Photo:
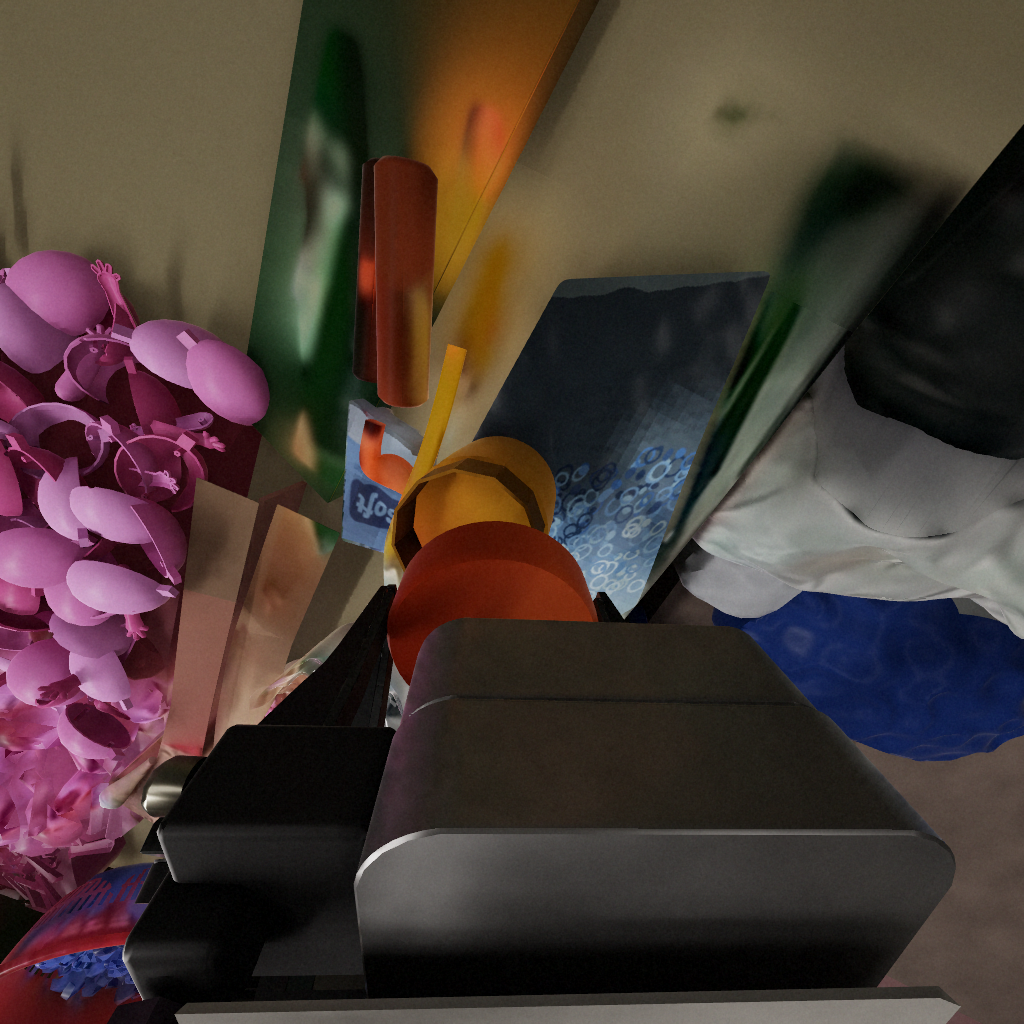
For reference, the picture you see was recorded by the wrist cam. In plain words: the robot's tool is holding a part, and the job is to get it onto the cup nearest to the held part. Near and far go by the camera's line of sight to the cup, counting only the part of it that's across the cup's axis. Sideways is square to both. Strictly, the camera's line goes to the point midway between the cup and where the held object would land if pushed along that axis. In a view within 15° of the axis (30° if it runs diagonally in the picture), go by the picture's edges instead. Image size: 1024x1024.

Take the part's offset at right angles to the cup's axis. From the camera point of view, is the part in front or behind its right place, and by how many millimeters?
Behind, 6.5 mm
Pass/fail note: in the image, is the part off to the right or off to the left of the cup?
Off to the right
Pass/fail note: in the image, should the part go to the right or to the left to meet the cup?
To the left
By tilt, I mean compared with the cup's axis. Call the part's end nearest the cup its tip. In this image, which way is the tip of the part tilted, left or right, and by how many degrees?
Left, 12.3 degrees
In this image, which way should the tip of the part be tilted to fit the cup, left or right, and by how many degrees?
Right, 12.3 degrees
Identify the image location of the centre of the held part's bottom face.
(494, 603)
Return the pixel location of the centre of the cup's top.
(463, 544)
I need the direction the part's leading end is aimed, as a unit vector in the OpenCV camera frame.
[-0.03, -0.41, 0.91]
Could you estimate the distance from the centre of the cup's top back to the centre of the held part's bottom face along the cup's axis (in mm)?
18.6 mm
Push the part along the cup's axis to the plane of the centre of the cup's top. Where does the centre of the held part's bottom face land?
(503, 580)
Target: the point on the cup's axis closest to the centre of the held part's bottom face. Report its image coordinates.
(449, 564)
